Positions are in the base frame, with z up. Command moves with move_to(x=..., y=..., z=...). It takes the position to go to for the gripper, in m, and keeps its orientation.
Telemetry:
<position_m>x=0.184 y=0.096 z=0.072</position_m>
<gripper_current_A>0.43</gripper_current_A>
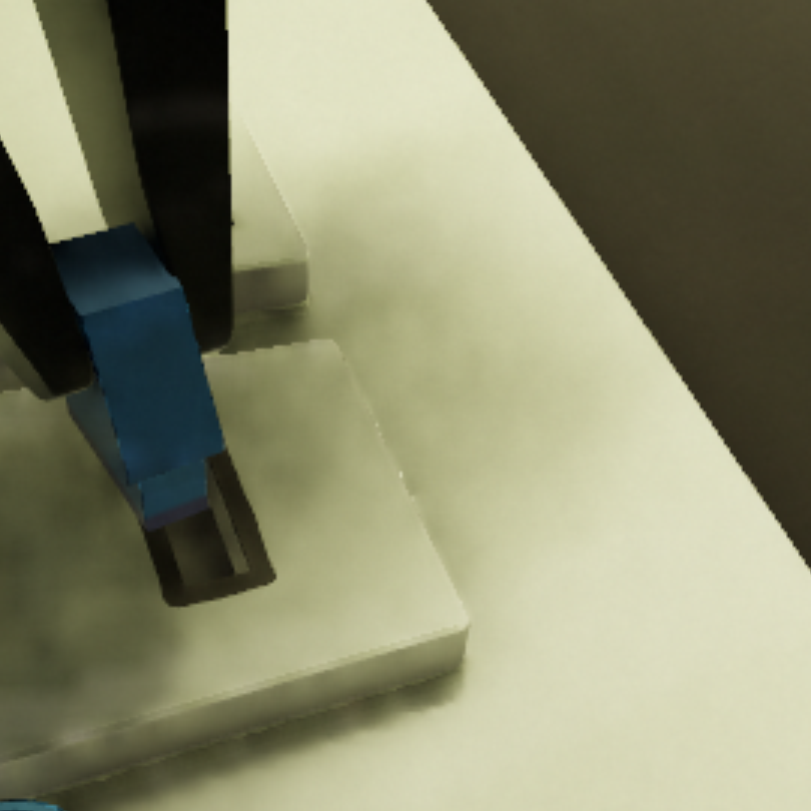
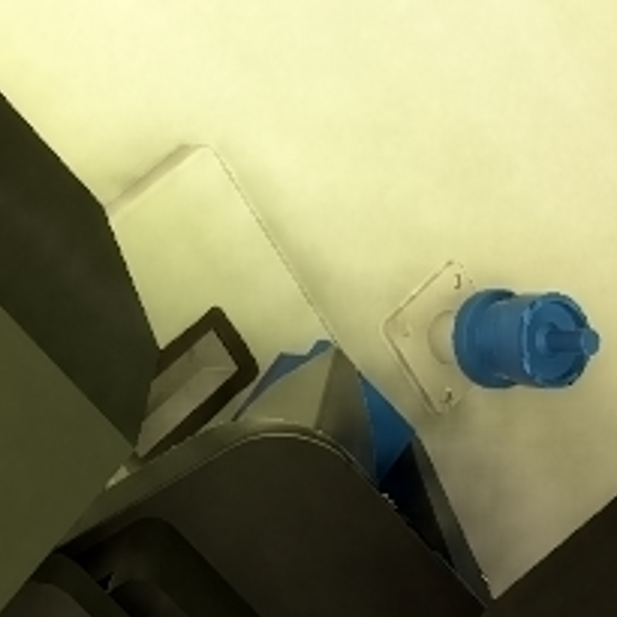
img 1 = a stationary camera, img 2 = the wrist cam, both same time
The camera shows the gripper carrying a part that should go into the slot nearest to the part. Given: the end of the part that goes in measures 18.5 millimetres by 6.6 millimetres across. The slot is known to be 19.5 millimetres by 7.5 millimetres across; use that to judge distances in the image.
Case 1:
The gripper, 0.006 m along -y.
move_to(x=0.184, y=0.090, z=0.072)
